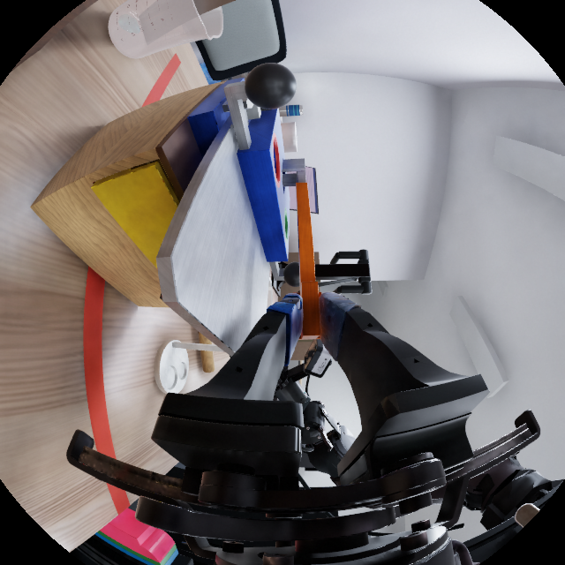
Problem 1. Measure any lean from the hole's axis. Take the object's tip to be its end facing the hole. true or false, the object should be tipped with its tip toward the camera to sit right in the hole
false
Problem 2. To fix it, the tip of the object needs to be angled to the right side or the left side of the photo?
It needs to be angled to the right side.
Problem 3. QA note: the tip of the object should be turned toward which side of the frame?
Right
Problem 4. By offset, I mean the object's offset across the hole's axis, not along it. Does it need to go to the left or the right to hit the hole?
left
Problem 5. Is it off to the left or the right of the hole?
right
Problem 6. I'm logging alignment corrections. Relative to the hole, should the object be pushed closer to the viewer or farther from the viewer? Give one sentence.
It should be pushed closer to the viewer.
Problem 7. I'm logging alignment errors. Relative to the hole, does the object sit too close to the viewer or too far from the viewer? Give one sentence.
It sits too far from the viewer.
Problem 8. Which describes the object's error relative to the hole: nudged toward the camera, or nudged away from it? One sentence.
It's nudged away from the camera.
